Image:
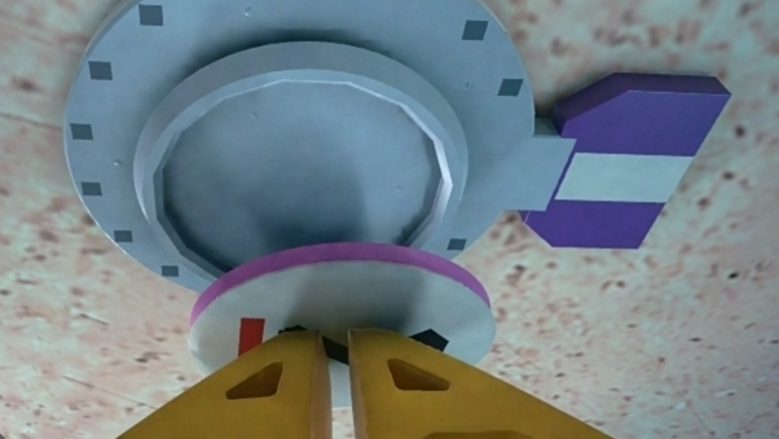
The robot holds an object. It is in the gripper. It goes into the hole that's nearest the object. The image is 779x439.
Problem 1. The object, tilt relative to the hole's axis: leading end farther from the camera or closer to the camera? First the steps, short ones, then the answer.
Leading end at (339, 325)
10 mm back along its center line: (345, 398)
If it were straight, that would be at (346, 394)
The difference has a component of 5.1 px farther from the camera
At about 4.21 px/mm, that's 5.1 / 4.21 = 1.2 mm
Its tail end leans asin(1.2 / 10) = 7° that way, so its leading end points closer to the camera
Answer: Closer
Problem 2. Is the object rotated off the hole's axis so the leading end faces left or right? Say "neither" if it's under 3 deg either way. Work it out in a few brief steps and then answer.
Leading end at (339, 325)
10 mm back along its center line: (345, 398)
If it were straight, that would be at (346, 394)
The difference has a component of 1.5 px left
At about 8.06 px/mm, that's 1.5 / 8.06 = 0.2 mm
Its tail end leans asin(0.2 / 10) = 1° that way, so its leading end points right
Answer: neither
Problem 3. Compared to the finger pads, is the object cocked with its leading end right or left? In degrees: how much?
0 deg
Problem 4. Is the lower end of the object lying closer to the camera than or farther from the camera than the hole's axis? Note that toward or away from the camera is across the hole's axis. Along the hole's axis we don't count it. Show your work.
Leading end at (339, 325), hole at (302, 202)
Gap along the axis ≈ 16.3 mm
Pushed straight in, it lands at (330, 235)
Its miss has a component of 35.9 px farther from the camera
Scale that way ≈ 4.63 px/mm
Offset = 35.9 / 4.63 = 7.8 mm
Answer: Farther
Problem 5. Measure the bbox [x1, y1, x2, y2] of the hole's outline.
[158, 83, 447, 292]
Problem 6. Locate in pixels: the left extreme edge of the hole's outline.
(159, 213)
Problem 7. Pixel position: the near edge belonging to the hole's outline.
(290, 82)
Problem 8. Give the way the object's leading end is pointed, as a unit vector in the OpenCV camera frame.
[-0.02, -0.73, 0.68]
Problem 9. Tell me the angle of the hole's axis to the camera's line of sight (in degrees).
45 deg
